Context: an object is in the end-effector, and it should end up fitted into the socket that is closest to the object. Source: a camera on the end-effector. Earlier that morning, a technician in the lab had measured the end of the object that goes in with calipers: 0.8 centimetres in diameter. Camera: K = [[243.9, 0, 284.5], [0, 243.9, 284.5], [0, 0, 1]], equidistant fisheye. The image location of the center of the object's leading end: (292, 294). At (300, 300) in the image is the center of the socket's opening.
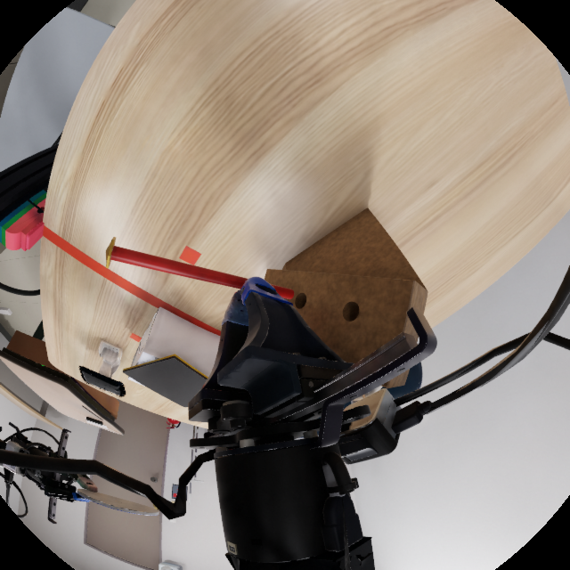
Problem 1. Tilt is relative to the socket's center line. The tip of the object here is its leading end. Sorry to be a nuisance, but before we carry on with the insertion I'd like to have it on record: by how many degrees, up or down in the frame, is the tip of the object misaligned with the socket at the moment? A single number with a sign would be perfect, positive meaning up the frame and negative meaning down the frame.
+4°
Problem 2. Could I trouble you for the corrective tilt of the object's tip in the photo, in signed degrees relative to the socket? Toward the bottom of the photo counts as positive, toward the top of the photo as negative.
+4°
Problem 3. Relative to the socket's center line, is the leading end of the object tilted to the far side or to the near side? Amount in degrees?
far side, 1°
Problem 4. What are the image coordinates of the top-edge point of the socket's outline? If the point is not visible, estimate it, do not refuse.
(303, 292)
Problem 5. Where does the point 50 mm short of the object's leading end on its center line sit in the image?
(236, 281)
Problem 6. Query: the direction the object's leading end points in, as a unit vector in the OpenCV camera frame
[0.76, 0.19, 0.62]
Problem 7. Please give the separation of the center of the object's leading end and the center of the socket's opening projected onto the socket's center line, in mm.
8 mm
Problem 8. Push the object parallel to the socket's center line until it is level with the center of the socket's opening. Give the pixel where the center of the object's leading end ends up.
(299, 297)
